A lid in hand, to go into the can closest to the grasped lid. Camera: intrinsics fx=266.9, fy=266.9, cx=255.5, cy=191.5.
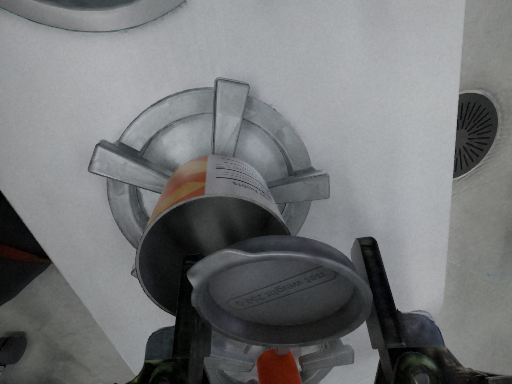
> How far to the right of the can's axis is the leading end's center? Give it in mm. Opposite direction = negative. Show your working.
Leading end at [279, 287], can at [218, 265]
Gap along the axis ≈ 9.9 mm
Pushed straight in, it lands at [274, 270]
Its miss has a component of 53.7 px right
Scale that way ≈ 2.38 px/mm
Offset = 53.7 / 2.38 = 22.6 mm
Answer: +22.6
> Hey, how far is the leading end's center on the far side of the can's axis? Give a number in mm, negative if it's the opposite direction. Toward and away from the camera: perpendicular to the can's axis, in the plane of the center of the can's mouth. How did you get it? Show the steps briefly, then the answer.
Leading end at [279, 287], can at [218, 265]
Gap along the axis ≈ 9.9 mm
Pushed straight in, it lands at [274, 270]
Its miss has a component of 16.3 px to the far side
Scale that way ≈ 1.9 px/mm
Offset = 16.3 / 1.9 = 8.6 mm
Answer: +8.6
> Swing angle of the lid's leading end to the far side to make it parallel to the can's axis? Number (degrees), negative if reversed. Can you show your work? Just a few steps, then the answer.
If it were straight, the lid would be seen about 45° from end-on
It's seen about 58° from end-on
Its rear end leans 58 - 45 = 13° to the far side, so its leading end points to the near side
Answer: +13
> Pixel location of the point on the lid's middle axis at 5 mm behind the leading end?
[279, 298]
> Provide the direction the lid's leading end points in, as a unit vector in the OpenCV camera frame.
[0.05, -0.62, 0.78]
